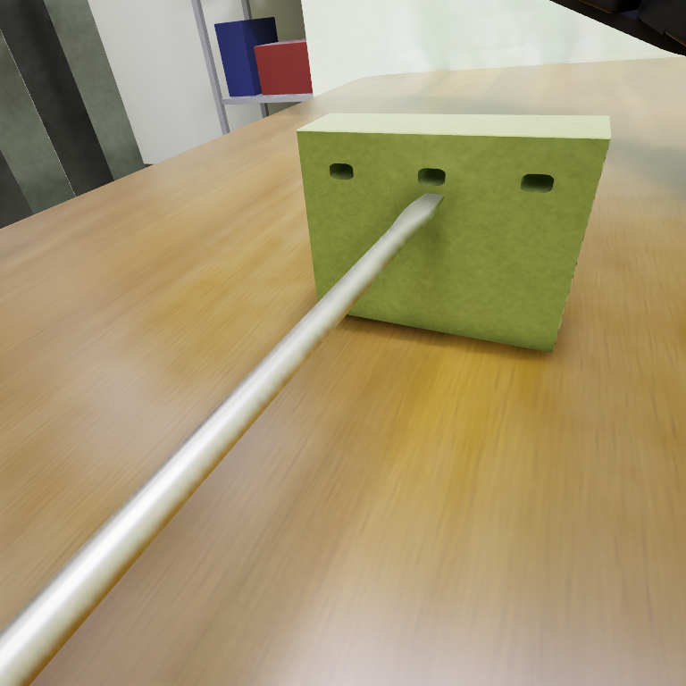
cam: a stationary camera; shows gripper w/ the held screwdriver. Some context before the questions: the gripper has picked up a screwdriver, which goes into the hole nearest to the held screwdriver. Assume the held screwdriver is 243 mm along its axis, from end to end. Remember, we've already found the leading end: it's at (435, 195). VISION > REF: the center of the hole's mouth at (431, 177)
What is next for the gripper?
Swing the screwdriver's back end 3.6 degrees right, pivoting on its leading end. Shift the screwdriver 3 mm left and 3 mm up in the image. Then push it straight in.
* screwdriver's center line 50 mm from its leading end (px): (341, 297)
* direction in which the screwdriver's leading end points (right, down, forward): [0.46, -0.57, 0.68]
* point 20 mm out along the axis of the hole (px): (407, 205)
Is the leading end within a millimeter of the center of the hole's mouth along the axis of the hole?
no
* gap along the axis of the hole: 5 mm
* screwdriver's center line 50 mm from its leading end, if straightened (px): (358, 297)
